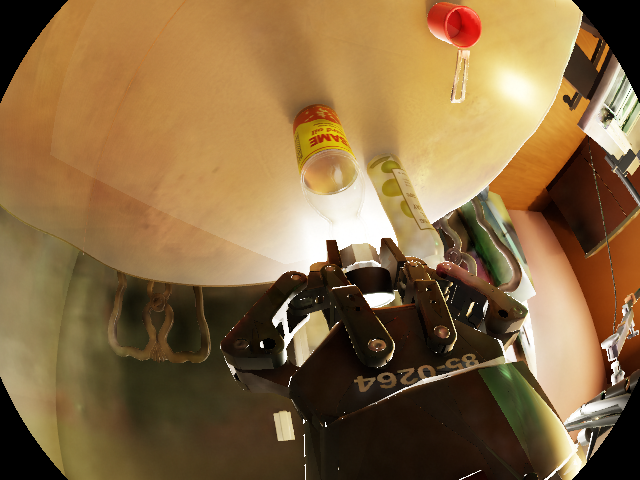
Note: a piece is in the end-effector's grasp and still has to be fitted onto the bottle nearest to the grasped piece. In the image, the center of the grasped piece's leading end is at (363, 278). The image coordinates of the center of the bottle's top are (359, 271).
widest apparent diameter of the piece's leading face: 54 px
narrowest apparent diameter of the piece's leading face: 20 px
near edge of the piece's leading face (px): (360, 266)
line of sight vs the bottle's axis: 67 deg
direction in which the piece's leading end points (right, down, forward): [-0.07, -0.84, 0.54]
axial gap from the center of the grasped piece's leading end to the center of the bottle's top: 8 mm
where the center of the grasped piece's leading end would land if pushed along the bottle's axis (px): (360, 267)
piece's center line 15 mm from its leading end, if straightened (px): (369, 299)

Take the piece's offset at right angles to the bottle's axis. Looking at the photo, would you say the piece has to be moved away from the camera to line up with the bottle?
Yes

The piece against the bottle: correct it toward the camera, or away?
away

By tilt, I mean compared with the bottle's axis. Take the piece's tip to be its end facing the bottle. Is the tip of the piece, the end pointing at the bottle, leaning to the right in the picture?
Yes

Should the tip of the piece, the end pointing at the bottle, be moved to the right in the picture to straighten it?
No
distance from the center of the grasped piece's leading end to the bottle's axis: 6 mm
